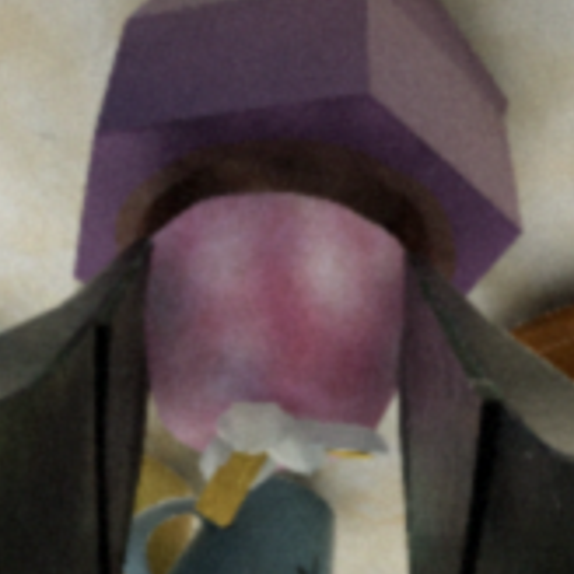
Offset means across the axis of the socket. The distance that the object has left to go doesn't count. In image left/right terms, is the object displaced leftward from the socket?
Yes
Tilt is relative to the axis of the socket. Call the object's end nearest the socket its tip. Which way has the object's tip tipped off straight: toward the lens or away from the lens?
Away from the lens, by 3°.
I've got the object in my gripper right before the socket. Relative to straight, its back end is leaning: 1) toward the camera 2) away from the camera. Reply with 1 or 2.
1
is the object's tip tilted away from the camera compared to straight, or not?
yes
